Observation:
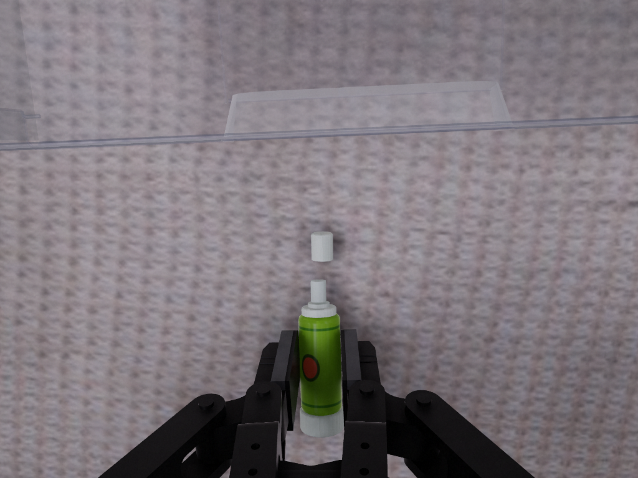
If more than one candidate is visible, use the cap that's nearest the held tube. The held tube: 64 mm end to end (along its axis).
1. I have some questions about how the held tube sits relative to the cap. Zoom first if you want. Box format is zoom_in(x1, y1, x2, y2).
zoom_in(250, 230, 390, 370)
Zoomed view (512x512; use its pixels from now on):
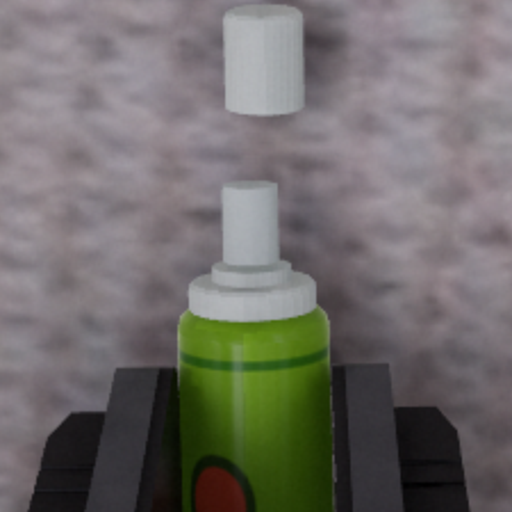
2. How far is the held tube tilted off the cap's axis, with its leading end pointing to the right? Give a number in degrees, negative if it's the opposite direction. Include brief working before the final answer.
Leading end at (249, 184)
30 mm back along its center line: (256, 441)
If it were straight, that would be at (253, 430)
The difference has a component of 3.1 px to the right
At about 8.52 px/mm, that's 3.1 / 8.52 = 0.4 mm
Its back end leans asin(0.4 / 30) = 1° that way, so its leading end points to the left
So: -1
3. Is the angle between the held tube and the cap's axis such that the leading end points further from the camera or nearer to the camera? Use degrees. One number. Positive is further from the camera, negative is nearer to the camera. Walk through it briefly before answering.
Leading end at (249, 184)
30 mm back along its center line: (256, 441)
If it were straight, that would be at (253, 430)
The difference has a component of 12.9 px nearer to the camera
At about 3.47 px/mm, that's 12.9 / 3.47 = 3.7 mm
Its back end leans asin(3.7 / 30) = 7° that way, so its leading end points further from the camera
So: +7
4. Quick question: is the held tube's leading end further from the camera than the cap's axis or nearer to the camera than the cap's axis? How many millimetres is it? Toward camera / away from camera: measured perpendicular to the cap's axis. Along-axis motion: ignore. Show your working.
Leading end at (249, 184), cap at (264, 105)
Gap along the axis ≈ 8.1 mm
Pushed straight in, it lands at (248, 115)
Its miss has a component of 9.6 px nearer to the camera
Scale that way ≈ 2.01 px/mm
Offset = 9.6 / 2.01 = 4.8 mm
So: nearer, 4.8 mm
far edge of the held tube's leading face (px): (249, 180)
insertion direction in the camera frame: [-0.02, -0.98, -0.19]
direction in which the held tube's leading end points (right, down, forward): [-0.03, -1.00, -0.07]
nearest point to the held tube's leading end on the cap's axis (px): (265, 173)
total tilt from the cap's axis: 7°
